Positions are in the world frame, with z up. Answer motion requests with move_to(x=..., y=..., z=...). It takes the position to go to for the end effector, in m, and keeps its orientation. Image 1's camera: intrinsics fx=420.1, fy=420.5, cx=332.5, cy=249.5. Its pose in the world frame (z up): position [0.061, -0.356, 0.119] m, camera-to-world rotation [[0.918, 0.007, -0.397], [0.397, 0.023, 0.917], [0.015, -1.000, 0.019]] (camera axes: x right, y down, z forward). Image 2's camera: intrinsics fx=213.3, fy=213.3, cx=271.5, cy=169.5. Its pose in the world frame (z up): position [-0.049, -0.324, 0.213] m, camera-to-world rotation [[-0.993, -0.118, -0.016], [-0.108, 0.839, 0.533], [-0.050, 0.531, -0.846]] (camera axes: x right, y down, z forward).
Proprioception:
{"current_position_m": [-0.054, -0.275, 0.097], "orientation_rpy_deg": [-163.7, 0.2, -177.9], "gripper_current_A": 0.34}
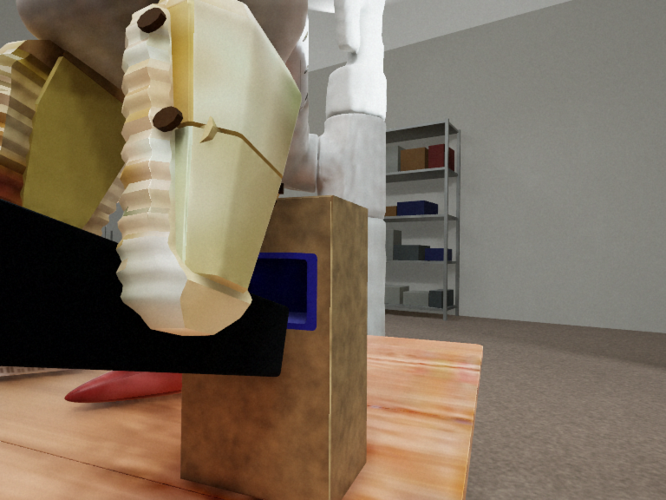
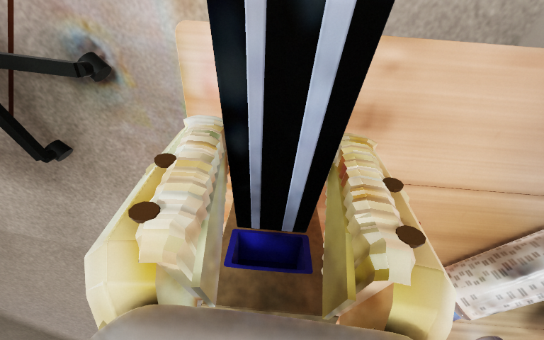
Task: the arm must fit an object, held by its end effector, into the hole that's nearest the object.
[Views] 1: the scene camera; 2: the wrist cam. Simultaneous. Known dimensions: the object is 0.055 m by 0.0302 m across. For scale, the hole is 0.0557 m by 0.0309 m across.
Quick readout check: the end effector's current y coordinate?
-0.275 m
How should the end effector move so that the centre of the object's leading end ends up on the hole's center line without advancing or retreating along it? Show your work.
Now at [-0.054, -0.275, 0.097]
Move by [0.000, 0.000, 0.020]
x: -0.054 + 0.000 = -0.054
y: -0.275 + 0.000 = -0.275
z: 0.097 + 0.020 = 0.117
So: move_to(x=-0.054, y=-0.275, z=0.117)
